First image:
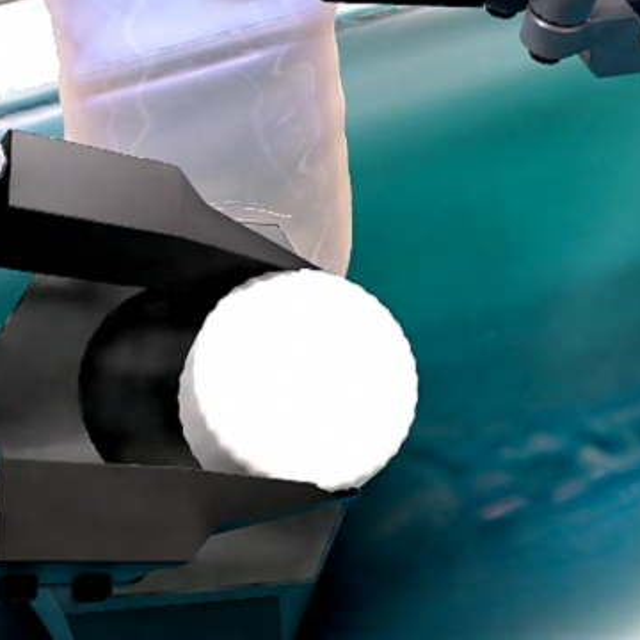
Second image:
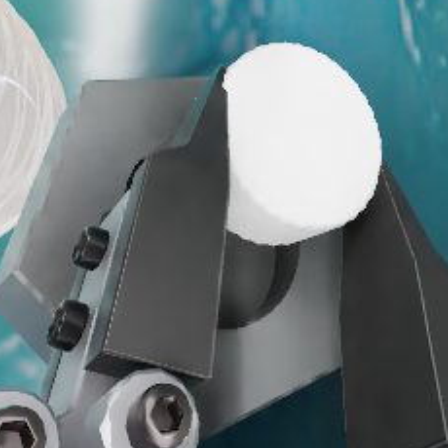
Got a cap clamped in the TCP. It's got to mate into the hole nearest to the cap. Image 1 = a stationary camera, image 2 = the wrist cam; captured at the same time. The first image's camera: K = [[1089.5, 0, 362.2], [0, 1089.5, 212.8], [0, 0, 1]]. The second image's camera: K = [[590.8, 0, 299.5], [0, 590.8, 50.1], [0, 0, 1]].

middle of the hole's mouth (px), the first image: [193, 390]
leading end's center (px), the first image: [287, 401]
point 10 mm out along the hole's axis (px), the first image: [212, 372]
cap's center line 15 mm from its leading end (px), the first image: [309, 373]
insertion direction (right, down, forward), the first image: [-0.43, 0.41, 0.80]
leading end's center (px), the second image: [267, 152]
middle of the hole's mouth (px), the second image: [218, 221]
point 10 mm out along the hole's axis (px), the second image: [245, 202]
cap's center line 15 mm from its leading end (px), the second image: [308, 128]
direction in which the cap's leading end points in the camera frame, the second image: [-0.55, 0.42, 0.72]
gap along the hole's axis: 8.4 mm
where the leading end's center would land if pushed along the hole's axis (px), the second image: [245, 169]
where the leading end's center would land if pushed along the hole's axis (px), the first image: [269, 415]
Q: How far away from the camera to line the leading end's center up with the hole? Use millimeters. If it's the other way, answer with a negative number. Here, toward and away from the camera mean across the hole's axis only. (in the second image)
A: -13.1
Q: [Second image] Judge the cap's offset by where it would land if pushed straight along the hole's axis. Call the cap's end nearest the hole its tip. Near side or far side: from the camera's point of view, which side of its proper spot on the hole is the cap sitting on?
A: Far side
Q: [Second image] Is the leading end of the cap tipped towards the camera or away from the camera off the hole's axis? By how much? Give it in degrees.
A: away, 7.3°
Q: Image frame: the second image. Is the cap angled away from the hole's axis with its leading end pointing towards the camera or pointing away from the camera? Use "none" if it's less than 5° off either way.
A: away
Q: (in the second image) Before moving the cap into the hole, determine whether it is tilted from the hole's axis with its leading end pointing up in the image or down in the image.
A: up
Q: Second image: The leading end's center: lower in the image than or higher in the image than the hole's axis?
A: higher
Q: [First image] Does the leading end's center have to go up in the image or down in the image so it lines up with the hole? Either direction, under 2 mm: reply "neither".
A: up
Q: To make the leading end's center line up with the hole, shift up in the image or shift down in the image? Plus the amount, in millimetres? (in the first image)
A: up, 2.5 mm
